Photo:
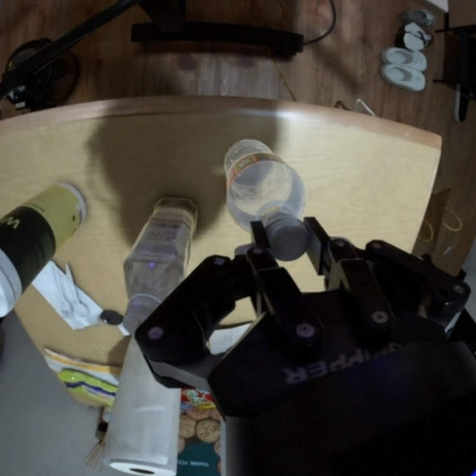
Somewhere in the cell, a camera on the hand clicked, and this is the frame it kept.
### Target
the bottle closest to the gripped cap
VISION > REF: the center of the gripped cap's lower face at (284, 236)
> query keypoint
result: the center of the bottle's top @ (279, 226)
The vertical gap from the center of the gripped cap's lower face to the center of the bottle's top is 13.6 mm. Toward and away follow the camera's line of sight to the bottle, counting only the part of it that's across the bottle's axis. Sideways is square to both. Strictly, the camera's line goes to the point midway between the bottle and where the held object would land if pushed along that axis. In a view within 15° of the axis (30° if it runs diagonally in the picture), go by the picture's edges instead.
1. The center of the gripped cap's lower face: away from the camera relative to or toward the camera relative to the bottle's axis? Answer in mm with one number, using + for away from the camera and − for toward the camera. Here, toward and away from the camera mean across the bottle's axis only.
0.6
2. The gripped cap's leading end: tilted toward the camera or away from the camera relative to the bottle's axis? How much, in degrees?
away, 4°
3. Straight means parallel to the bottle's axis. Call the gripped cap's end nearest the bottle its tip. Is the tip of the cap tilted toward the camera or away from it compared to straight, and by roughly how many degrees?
Away from the camera, 4°
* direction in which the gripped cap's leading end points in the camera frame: [-0.02, -0.41, 0.91]
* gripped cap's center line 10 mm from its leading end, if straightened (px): (288, 244)
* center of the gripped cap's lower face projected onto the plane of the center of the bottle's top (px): (280, 226)
